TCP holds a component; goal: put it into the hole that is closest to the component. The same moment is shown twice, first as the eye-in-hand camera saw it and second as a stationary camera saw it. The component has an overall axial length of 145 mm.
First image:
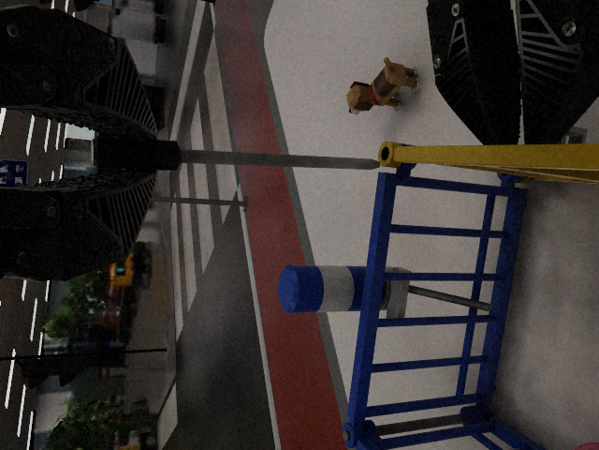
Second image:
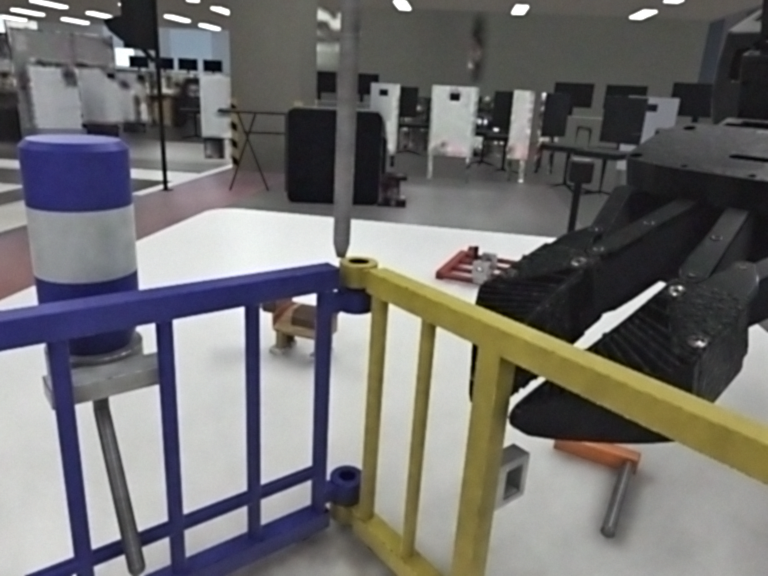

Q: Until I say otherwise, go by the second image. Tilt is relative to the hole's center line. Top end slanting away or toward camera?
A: toward
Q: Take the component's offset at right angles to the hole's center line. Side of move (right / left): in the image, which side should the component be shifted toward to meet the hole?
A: Right
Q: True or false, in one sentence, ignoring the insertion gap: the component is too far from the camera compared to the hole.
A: False, it is not too far from the camera.
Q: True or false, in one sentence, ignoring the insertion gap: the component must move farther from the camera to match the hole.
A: True, it must move farther from the camera.
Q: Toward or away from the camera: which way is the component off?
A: Toward the camera
